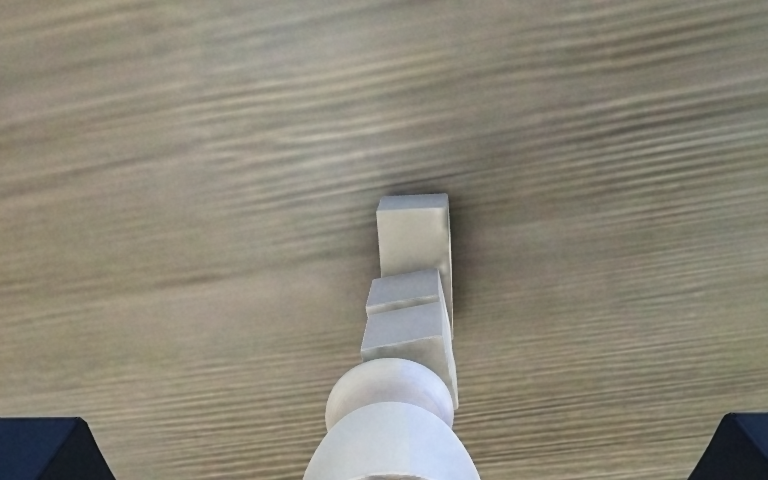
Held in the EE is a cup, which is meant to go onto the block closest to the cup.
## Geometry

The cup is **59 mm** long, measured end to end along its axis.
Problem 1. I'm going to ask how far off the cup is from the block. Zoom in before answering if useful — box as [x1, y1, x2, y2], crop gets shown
[310, 250, 520, 460]
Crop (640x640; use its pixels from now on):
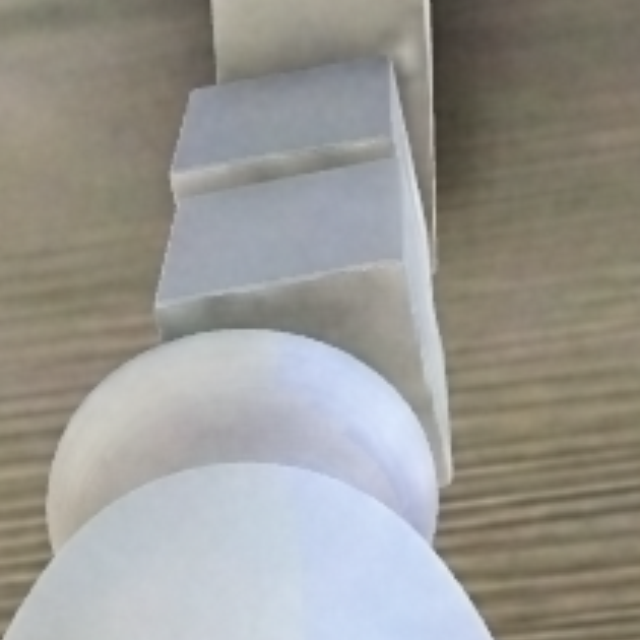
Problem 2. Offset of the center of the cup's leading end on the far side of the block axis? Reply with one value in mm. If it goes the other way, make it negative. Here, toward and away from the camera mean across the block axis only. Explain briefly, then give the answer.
Leading end at (242,498), block at (303,401)
Gap along the axis ≈ 15.7 mm
Pushed straight on, it lands at (250,417)
Its miss has a component of 20.1 px further from the camera
Scale that way ≈ 7.71 px/mm
Offset = 20.1 / 7.71 = 2.6 mm
=> 2.6
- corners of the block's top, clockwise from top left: (147,309), (404,262), (457,491), (209,532)
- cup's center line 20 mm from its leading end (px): (245,620)
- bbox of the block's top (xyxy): [147, 262, 457, 532]
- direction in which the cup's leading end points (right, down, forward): [0.00, -0.31, 0.95]
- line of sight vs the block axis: 31 degrees
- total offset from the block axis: 6.5 mm
